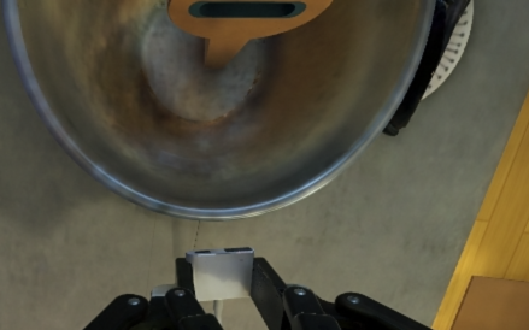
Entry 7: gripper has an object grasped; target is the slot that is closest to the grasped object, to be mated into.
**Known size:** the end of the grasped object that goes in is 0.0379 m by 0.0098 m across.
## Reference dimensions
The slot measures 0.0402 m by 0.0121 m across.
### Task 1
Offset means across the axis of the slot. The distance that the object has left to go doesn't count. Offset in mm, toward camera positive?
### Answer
-4.9 mm
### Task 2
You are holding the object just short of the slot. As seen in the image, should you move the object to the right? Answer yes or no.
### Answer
Yes
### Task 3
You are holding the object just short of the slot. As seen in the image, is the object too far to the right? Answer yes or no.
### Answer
No
